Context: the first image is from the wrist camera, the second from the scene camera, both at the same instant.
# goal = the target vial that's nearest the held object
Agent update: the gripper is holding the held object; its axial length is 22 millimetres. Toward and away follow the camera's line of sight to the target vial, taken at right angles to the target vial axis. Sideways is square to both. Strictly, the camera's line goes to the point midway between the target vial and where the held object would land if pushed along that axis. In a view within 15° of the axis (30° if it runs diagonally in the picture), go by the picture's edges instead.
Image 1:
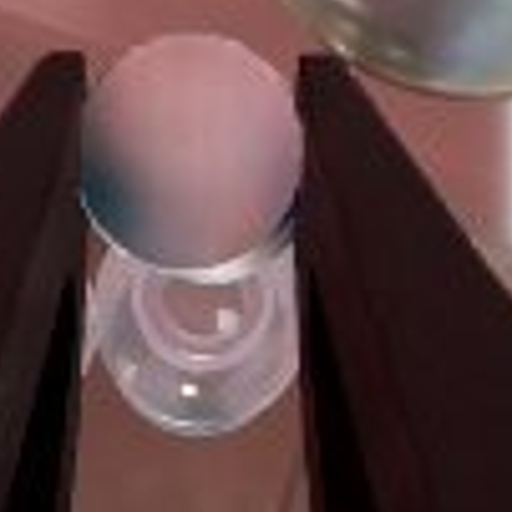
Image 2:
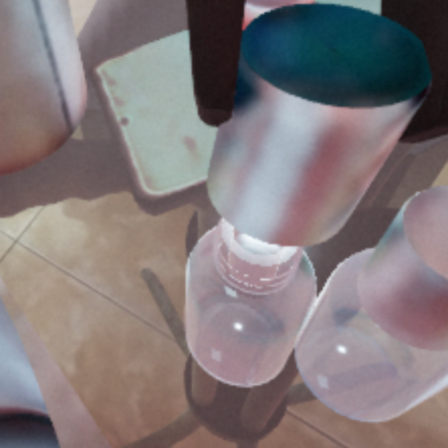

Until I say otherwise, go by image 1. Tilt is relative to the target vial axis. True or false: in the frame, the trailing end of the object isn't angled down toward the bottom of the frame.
False
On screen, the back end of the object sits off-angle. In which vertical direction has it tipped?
Down
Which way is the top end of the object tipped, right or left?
It's tipped left.
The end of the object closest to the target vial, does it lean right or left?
It leans right.
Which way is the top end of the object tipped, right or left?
It's tipped left.
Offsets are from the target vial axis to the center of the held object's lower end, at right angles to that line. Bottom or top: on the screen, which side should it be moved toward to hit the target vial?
bottom
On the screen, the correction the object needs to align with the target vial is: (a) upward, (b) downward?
(b) downward
